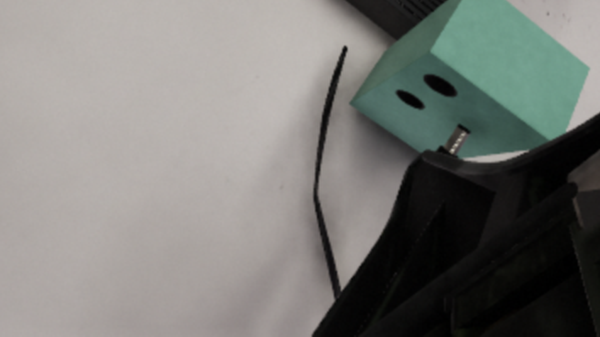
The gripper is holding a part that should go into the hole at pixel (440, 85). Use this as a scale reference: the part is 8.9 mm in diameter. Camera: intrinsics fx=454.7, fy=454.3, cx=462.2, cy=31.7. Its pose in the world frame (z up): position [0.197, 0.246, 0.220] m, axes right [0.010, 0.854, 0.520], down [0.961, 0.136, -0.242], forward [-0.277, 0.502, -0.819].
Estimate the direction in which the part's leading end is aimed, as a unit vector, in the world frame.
[-0.82, 0.42, 0.39]
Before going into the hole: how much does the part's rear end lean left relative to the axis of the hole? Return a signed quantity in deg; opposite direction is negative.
5
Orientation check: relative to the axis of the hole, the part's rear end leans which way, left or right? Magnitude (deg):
left, 5°
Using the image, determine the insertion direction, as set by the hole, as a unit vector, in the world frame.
[-0.85, 0.52, 0.00]
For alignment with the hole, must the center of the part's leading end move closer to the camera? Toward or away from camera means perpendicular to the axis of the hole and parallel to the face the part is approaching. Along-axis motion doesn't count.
yes
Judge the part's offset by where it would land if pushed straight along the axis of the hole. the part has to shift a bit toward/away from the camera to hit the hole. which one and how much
toward, 15.7 mm
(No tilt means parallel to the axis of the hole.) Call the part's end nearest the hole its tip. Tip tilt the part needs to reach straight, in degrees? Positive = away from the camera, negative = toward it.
+23°
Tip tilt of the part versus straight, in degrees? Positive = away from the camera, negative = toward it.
-23°
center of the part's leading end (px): (465, 127)
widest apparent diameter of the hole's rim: 33 px
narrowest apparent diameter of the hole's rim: 13 px
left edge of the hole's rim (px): (425, 77)
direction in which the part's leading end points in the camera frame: [0.55, -0.82, 0.12]
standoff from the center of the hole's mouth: 3.1 mm
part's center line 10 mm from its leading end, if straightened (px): (452, 151)
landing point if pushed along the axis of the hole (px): (468, 120)
